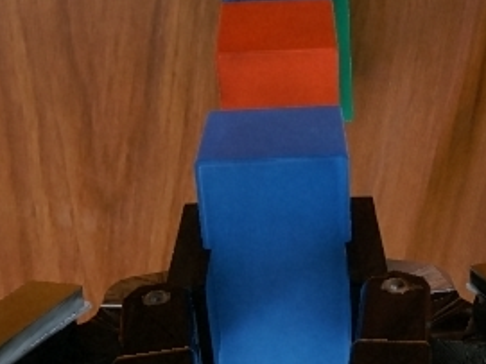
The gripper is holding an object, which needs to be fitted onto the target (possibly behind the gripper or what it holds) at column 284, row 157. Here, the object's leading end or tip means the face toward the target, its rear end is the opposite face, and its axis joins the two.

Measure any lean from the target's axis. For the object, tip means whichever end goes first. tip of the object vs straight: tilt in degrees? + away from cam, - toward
+12°
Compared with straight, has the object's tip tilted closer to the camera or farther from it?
Farther from the camera.
